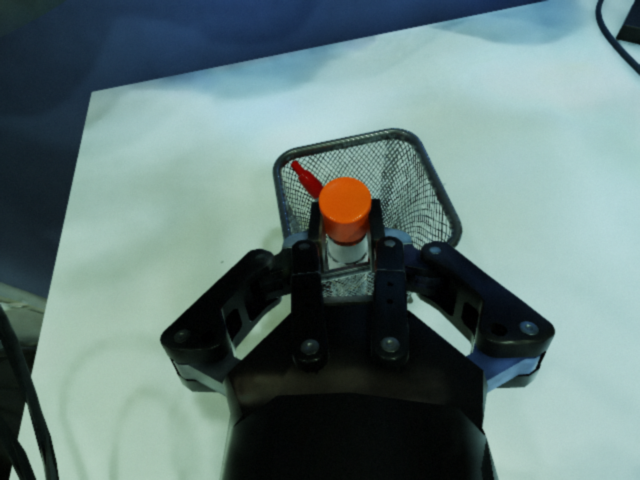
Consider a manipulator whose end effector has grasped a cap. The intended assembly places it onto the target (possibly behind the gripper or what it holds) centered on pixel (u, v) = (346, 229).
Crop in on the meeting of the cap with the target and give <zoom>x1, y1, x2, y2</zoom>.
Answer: <zoom>310, 170, 420, 280</zoom>
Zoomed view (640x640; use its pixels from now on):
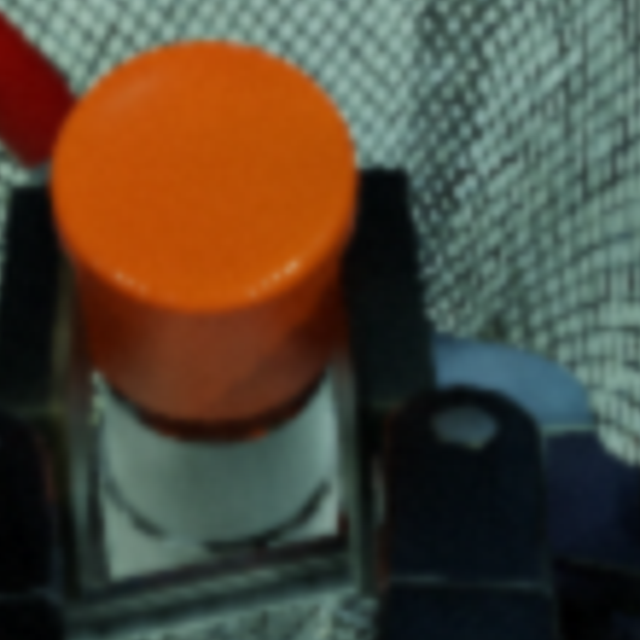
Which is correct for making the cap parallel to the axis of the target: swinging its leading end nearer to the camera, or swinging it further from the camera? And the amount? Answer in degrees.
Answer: Nearer, 10 deg
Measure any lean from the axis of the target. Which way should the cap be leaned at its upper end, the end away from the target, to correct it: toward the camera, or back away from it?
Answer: Back away from it
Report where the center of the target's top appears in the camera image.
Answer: (214, 345)
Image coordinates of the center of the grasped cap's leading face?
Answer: (210, 293)
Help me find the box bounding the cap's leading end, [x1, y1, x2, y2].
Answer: [72, 170, 350, 421]
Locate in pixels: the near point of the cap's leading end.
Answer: (215, 422)
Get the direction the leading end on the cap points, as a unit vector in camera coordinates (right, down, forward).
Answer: [0.09, 0.38, 0.92]
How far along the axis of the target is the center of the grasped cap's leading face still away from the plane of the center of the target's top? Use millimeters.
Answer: 9.9 mm
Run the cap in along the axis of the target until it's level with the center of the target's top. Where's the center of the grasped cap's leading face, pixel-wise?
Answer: (212, 350)
